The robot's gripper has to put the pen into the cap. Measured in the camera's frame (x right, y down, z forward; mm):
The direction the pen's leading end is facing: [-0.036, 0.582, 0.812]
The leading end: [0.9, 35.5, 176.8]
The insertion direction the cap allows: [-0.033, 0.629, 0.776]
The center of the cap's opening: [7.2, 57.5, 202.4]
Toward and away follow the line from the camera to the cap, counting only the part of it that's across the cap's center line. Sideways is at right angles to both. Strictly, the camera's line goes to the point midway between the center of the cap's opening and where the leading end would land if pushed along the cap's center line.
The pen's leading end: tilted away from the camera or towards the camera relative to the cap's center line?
away

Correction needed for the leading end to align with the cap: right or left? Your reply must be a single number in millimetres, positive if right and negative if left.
+7

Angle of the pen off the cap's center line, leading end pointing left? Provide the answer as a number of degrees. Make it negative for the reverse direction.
+1
